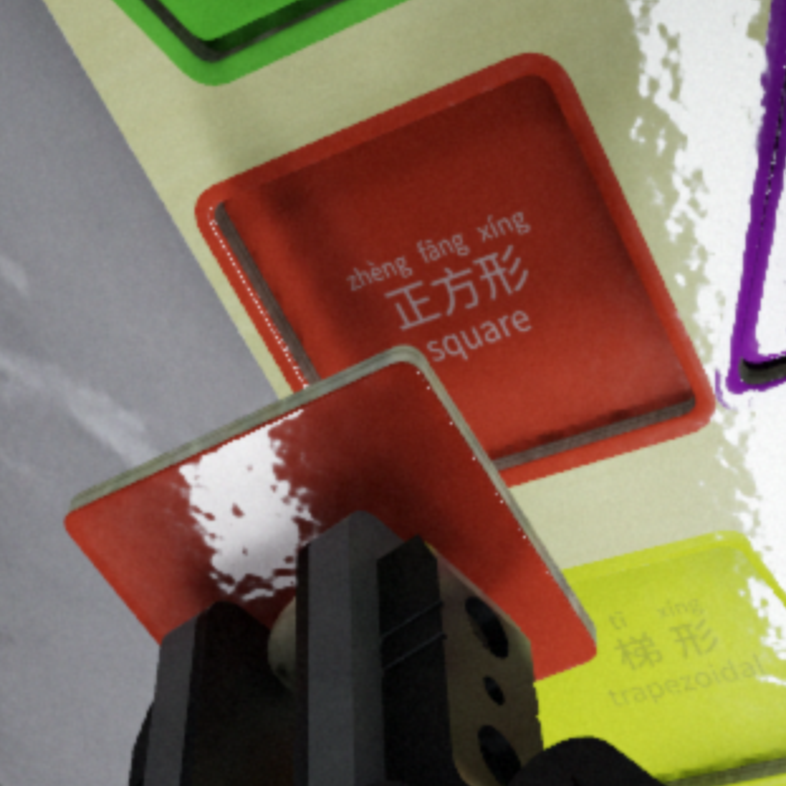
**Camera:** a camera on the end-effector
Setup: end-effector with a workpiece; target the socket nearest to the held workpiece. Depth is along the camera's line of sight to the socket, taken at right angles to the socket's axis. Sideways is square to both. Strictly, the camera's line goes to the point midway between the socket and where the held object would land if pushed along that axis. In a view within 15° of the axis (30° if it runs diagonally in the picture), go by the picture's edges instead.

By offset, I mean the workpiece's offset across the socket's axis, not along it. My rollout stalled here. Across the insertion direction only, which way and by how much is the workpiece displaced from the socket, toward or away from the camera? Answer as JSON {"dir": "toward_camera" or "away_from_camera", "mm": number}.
{"dir": "away_from_camera", "mm": 12.3}
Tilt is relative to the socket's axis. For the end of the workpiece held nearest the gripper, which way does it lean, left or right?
right
